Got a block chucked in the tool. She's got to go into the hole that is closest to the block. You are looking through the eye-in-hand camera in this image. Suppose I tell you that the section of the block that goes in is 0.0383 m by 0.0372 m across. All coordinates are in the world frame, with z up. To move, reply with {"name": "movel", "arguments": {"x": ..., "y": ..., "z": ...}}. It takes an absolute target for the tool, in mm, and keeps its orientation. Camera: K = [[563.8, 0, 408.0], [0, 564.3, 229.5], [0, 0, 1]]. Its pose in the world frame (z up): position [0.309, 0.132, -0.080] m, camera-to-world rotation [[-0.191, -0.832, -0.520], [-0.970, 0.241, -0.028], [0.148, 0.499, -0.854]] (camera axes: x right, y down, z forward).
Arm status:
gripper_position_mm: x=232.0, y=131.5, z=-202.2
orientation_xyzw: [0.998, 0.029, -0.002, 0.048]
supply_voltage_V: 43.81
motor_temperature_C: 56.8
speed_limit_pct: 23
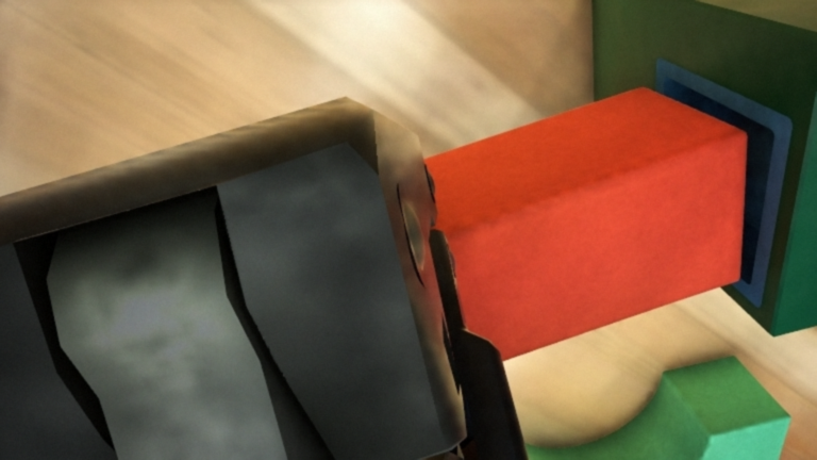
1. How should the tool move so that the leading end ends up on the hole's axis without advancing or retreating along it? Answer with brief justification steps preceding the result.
Now at x=232.0, y=131.5, z=-202.2
Move by x=-0.3, y=0.0, z=0.4
x: 232.0 - 0.3 = 231.7
y: 131.5 + 0.0 = 131.5
z: -202.2 + 0.4 = -201.8
=> {"name": "movel", "arguments": {"x": 231.7, "y": 131.5, "z": -201.8}}
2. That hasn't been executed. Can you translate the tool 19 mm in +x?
{"name": "movel", "arguments": {"x": 251.0, "y": 131.5, "z": -202.2}}
